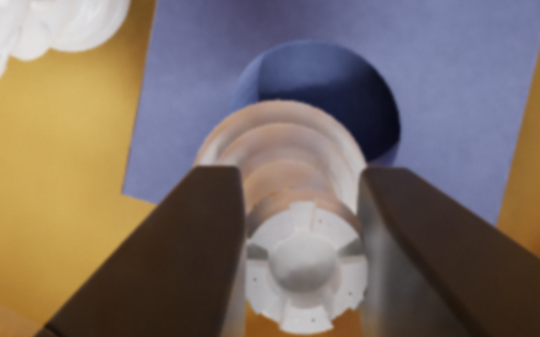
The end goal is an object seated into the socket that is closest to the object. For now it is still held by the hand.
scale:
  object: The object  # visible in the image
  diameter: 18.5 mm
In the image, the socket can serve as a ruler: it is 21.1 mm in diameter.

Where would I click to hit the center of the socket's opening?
(312, 125)
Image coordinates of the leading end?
(278, 185)
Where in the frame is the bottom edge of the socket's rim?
(311, 209)
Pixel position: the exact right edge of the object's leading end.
(366, 188)
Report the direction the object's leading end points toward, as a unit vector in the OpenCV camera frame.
[-0.02, -0.03, 1.00]
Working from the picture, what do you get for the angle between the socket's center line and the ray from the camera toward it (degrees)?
20 degrees
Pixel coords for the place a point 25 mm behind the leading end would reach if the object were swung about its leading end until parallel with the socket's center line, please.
(216, 284)
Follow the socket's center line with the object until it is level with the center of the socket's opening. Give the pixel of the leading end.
(315, 127)
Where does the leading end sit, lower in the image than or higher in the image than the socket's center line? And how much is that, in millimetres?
Lower, 0.3 mm
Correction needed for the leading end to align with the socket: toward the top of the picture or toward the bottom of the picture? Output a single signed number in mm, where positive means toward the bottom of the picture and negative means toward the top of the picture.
-0.3
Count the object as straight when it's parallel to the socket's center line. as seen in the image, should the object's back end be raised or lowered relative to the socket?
it should be lowered.
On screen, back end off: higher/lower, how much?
Higher, 6°
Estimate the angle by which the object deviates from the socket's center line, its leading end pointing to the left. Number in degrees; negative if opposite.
16
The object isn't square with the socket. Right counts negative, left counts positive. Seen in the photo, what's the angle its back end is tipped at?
-16°
